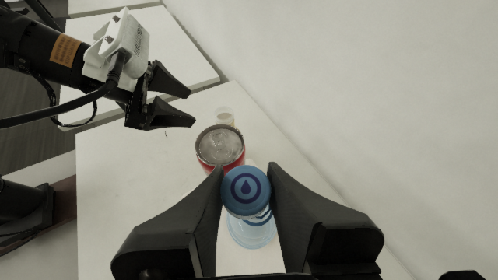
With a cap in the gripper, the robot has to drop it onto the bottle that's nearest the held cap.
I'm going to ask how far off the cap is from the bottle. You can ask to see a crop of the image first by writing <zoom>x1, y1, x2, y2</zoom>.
<zoom>180, 150, 280, 250</zoom>
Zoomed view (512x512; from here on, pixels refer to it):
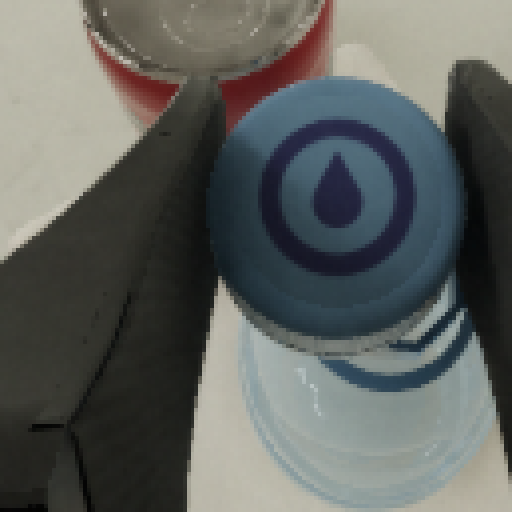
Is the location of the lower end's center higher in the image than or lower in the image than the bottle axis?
Lower
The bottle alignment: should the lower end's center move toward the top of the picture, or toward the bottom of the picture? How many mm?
Up, 1.5 mm
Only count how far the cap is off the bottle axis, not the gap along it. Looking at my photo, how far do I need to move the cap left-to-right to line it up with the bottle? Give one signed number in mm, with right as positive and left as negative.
+9.1 mm
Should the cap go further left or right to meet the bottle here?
right
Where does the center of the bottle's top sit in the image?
x=390, y=268
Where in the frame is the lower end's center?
x=336, y=224
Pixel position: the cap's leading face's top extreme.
x=337, y=109
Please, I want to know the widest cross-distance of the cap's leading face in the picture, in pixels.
249 px
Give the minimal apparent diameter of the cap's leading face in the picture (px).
241 px
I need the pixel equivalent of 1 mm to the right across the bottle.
6.2
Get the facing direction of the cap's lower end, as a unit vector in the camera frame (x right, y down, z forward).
[-0.03, 0.55, 0.83]
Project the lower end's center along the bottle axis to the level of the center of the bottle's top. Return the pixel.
x=334, y=277
